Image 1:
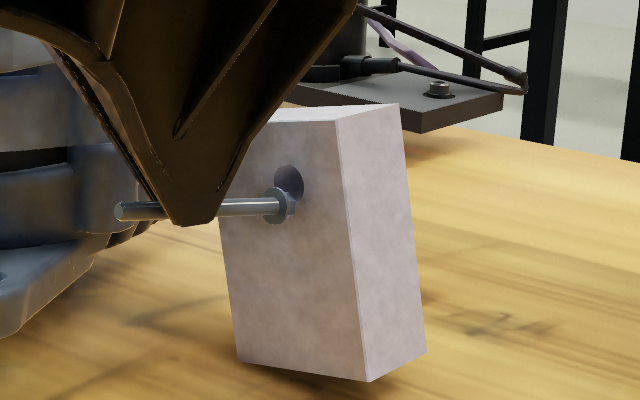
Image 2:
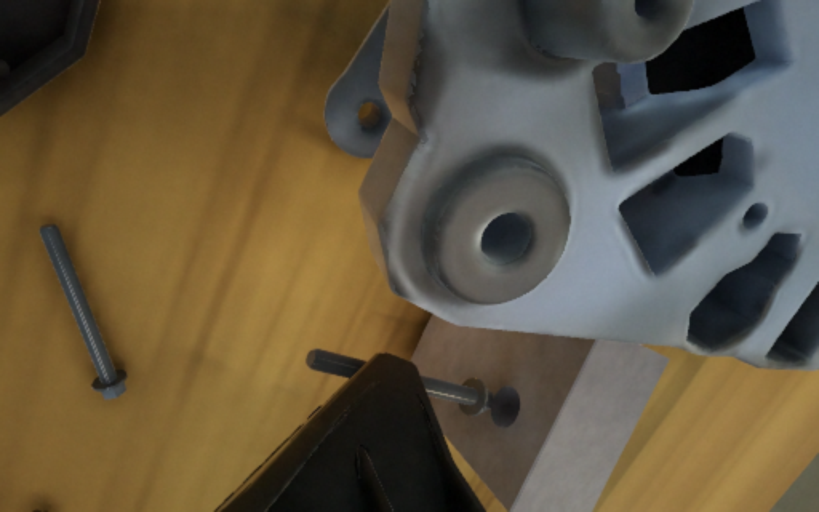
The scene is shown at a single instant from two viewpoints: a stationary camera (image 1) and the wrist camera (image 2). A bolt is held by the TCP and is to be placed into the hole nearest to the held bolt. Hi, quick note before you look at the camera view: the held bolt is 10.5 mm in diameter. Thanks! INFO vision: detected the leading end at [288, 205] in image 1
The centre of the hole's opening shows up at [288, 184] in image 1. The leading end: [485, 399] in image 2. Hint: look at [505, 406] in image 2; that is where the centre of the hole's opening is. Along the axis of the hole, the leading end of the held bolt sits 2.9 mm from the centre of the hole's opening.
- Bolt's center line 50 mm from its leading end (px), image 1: [150, 210]
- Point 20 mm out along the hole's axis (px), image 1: [238, 199]
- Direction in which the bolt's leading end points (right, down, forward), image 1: [0.67, -0.02, 0.74]
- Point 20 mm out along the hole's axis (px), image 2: [449, 388]
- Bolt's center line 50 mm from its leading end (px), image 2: [346, 366]
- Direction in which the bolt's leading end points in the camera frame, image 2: [0.73, 0.32, 0.61]
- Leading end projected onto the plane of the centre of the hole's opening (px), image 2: [492, 402]
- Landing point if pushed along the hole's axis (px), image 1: [295, 203]
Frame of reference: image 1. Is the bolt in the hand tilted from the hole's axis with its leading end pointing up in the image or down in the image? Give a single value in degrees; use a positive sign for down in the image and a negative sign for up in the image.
+11
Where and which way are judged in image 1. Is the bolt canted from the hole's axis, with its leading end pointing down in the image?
Yes
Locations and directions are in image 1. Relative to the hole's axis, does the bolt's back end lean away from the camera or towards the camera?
Towards
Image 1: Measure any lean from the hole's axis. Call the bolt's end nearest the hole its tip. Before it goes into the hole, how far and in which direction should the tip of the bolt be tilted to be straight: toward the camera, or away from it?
2° toward the camera
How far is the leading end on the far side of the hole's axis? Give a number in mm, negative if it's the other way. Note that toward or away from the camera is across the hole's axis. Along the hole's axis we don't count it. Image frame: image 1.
-0.2
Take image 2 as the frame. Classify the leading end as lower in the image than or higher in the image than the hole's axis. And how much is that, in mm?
Higher, 0.1 mm
